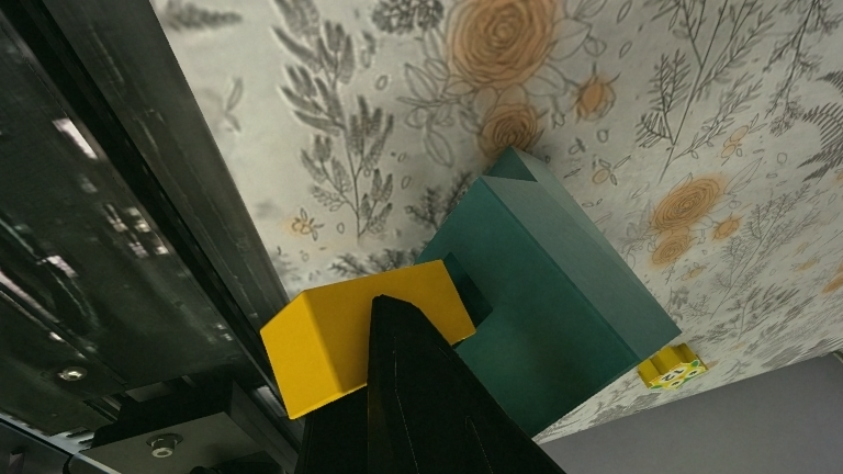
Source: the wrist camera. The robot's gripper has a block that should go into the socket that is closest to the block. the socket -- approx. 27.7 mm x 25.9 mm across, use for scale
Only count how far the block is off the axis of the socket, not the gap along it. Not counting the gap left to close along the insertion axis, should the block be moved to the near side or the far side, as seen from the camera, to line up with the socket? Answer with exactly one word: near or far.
far
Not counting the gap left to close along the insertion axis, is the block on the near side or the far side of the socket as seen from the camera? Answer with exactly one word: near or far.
near
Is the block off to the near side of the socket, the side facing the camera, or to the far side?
near
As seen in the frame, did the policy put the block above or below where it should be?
Below
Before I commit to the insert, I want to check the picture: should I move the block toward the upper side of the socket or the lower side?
Move it toward the upper side in the picture.
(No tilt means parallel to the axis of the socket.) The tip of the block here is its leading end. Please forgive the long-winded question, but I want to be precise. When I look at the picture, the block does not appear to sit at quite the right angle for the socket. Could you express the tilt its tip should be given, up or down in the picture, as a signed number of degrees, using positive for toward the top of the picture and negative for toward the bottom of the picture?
-4°
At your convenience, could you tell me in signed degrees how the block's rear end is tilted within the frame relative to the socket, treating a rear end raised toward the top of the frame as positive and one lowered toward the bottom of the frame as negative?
-4°
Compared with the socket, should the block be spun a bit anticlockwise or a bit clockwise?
anticlockwise
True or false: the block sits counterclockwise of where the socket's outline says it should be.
False.
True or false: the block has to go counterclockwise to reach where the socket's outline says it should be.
True.
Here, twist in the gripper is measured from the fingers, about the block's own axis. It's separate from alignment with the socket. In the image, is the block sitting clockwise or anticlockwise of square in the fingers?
clockwise
